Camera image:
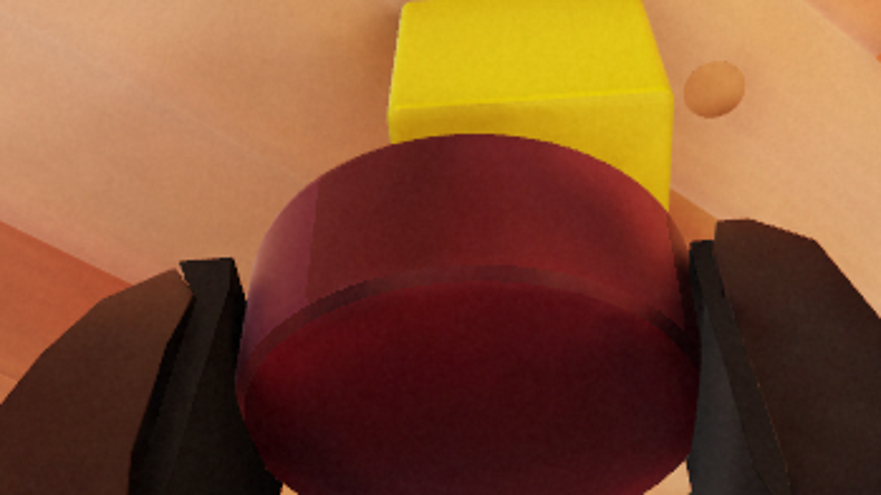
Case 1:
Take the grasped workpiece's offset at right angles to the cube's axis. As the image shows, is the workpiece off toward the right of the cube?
No
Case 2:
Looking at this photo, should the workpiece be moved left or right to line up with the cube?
It should be moved right.
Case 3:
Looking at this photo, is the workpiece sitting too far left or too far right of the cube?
It's sitting too far left.
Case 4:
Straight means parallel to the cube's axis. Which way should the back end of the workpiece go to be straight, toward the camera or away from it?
Toward the camera, by 12°.
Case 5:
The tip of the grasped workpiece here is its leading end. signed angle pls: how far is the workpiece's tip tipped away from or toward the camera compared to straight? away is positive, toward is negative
-12°
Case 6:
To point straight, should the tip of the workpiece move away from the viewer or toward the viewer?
away
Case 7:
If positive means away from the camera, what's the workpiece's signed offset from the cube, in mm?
-2 mm
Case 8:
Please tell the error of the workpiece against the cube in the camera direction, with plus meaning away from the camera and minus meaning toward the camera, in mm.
-2 mm
